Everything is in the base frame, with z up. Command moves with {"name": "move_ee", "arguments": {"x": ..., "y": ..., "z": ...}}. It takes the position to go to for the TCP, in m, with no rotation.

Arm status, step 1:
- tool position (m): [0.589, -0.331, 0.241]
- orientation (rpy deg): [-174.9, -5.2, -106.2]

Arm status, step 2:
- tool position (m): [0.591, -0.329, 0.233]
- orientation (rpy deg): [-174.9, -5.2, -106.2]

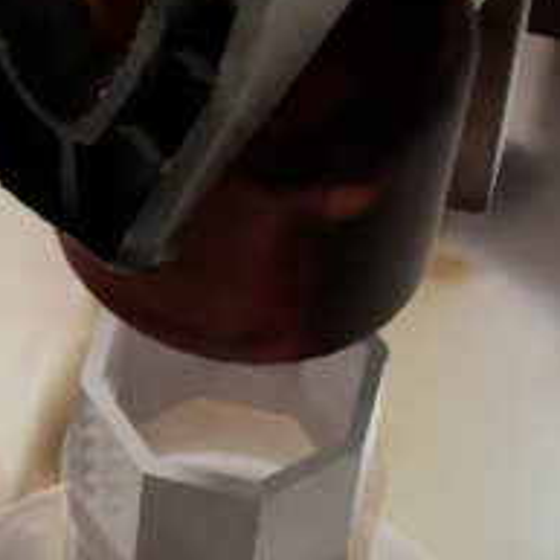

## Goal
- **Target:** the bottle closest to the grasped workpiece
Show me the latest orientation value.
[-174.9, -5.2, -106.2]

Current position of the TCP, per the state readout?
[0.591, -0.329, 0.233]

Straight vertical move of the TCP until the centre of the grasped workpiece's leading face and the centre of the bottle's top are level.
{"name": "move_ee", "arguments": {"x": 0.591, "y": -0.329, "z": 0.218}}

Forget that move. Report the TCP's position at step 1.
[0.589, -0.331, 0.241]
